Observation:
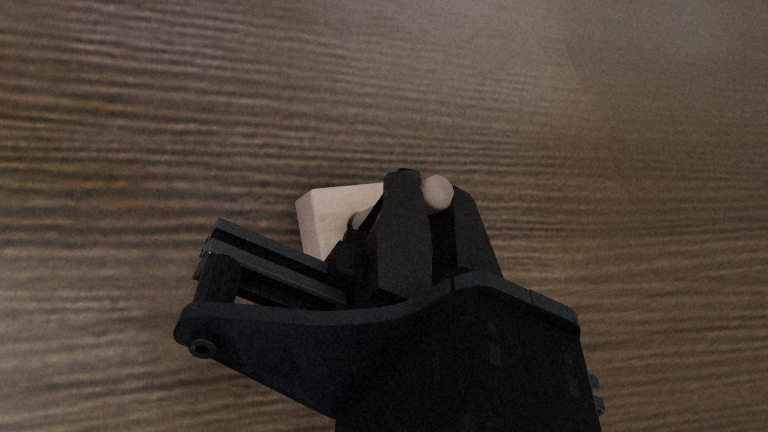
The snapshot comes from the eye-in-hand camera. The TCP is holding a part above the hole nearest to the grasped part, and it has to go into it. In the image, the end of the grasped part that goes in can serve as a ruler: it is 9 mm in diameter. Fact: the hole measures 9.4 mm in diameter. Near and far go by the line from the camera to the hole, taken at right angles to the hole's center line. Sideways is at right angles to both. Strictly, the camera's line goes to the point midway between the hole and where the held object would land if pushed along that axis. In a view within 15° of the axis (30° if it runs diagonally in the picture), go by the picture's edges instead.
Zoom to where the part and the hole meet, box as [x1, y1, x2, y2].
[300, 170, 400, 270]
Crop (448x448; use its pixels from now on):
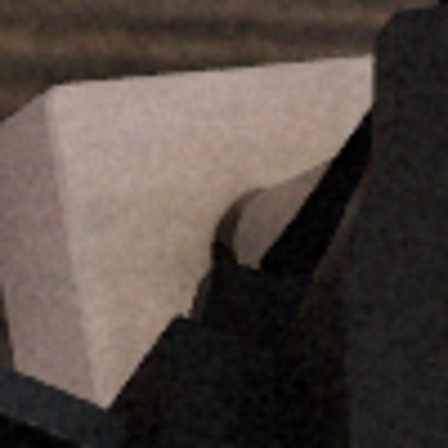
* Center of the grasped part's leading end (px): [293, 248]
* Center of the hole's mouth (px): [279, 256]
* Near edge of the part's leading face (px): [240, 273]
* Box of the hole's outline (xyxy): [215, 187, 343, 326]
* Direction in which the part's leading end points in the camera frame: [-0.39, 0.19, 0.90]
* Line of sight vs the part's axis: 24°
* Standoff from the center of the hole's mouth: 3.2 mm
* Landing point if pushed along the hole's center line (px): [275, 257]
